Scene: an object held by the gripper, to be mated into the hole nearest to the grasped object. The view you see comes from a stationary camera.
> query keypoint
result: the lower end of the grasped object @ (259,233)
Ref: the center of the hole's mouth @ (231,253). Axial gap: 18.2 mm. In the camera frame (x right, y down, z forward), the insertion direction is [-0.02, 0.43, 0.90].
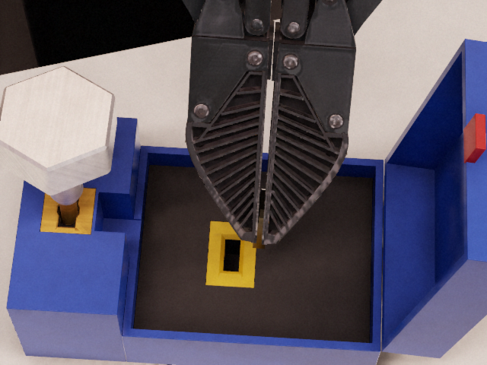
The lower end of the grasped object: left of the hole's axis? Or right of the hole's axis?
right
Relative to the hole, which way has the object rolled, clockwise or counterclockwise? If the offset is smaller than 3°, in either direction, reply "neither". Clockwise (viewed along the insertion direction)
neither
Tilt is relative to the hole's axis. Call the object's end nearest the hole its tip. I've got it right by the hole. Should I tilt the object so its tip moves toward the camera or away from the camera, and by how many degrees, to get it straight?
Tip toward the camera, 5°
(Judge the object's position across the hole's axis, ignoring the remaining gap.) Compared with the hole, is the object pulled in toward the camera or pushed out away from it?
Pushed out
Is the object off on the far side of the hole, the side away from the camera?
Yes
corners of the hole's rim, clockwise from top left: (223,235), (243,236), (241,272), (220,271)
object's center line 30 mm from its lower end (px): (262,206)
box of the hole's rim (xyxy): [220, 235, 243, 272]
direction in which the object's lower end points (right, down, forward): [-0.02, 0.34, 0.94]
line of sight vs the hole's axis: 22°
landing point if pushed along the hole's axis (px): (258,252)
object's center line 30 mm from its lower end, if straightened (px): (262,199)
